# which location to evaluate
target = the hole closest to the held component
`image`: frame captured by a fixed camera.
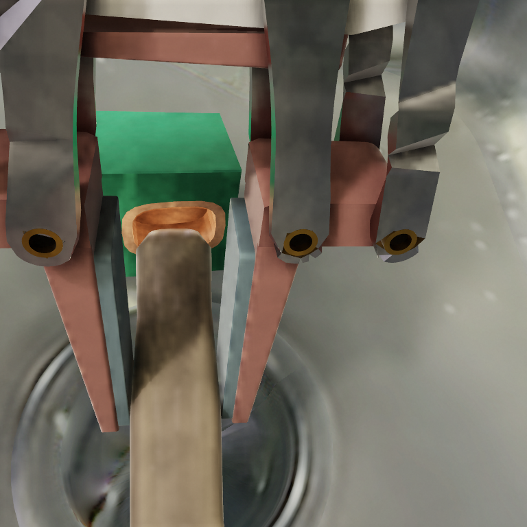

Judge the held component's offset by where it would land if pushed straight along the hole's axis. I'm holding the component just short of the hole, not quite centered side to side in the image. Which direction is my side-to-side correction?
Rightward.
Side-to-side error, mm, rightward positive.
-1 mm
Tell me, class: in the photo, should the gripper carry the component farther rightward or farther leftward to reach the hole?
It should carry it farther rightward.
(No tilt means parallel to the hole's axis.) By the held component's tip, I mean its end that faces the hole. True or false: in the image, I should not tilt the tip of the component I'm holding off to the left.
False
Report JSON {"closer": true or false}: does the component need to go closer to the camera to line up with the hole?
{"closer": true}
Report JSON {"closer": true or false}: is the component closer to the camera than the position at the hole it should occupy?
{"closer": false}
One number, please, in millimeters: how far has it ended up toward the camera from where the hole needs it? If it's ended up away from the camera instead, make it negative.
-3 mm
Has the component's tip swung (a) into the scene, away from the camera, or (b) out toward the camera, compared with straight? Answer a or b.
b
